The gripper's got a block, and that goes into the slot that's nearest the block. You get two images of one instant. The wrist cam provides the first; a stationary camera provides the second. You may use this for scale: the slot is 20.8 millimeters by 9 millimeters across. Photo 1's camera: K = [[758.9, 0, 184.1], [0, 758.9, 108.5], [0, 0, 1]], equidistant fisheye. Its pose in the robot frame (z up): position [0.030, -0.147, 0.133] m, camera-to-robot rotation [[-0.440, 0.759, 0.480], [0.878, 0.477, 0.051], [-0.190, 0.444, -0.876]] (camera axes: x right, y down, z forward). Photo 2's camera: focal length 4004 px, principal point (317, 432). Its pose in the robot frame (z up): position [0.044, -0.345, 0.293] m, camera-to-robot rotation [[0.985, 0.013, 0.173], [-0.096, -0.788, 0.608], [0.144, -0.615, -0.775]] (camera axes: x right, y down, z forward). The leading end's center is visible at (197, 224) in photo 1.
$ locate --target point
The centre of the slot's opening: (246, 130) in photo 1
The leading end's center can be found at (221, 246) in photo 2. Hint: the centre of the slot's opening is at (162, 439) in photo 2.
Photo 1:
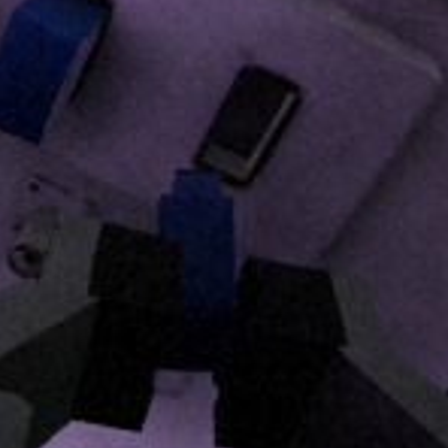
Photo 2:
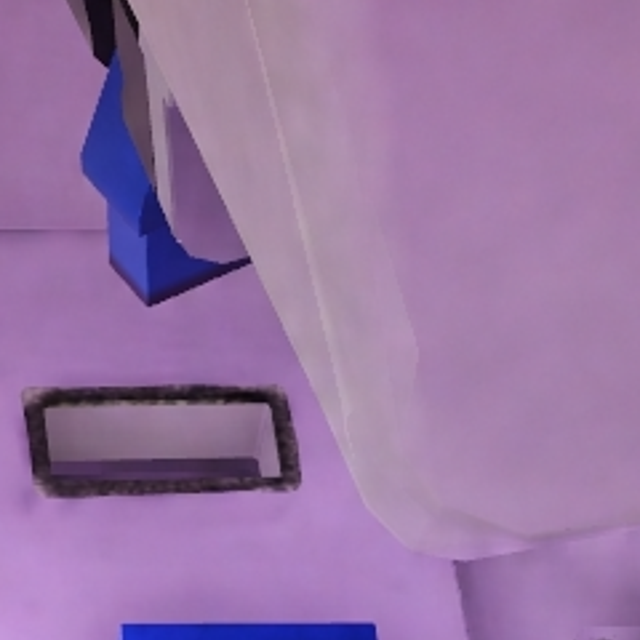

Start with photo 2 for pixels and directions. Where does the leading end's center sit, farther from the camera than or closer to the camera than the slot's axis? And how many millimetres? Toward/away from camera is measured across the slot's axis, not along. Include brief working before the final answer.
Photo 2: leading end at (221, 246), slot at (162, 439)
Photo 1: leading end at (197, 224), slot at (246, 130)
Let g be the gap along the axis, d the offset away from photo 2's camera, and s the offset to the right in photo 2
s ≈ 1.9 mm
In photo 2 it looks 16.5 mm out along the axis: 0.62 g + 0.78 d = 16.5
In photo 1 it looks -3.5 mm across the axis (right is positive): 0.87 d - 0.49 s = -3.5
Solving: g = 30.3 mm, d = -3.0 mm
Answer: 3.0 mm closer
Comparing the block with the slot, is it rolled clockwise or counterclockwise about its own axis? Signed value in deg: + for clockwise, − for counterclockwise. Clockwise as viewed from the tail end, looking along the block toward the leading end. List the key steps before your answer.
Across its leading end, its midline runs from (128, 287) to (313, 206)
Matched to the slot, that would run from (113, 258) to (328, 235)
So it's rolled about 24° counterclockwise
Answer: -24
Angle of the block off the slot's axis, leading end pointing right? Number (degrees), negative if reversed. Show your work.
Leading end at (221, 246)
10 mm back along its center line: (218, 156)
If it were straight, that would be at (237, 166)
The difference has a component of 20.6 px left
At about 12.41 px/mm, that's 20.6 / 12.41 = 1.7 mm
Its tail end leans asin(1.7 / 10) = 10° that way, so its leading end points right
Answer: 10
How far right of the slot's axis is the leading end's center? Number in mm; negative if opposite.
1.9
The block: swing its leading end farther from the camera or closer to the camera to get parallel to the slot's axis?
Farther
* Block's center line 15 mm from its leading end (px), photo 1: (196, 285)
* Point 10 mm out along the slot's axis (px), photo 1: (239, 158)
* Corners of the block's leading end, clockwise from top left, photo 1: (175, 167), (222, 168), (217, 275), (174, 274)
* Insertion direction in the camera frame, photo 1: [0.19, -0.44, 0.88]
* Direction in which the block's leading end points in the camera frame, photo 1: [0.02, -0.38, 0.92]
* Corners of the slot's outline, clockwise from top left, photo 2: (41, 401), (271, 397), (284, 477), (51, 482)
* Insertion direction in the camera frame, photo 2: [-0.14, 0.62, 0.78]
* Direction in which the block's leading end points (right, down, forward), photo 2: [0.01, 0.69, 0.72]
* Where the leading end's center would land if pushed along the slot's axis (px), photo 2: (178, 469)
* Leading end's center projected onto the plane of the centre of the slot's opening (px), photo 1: (227, 126)
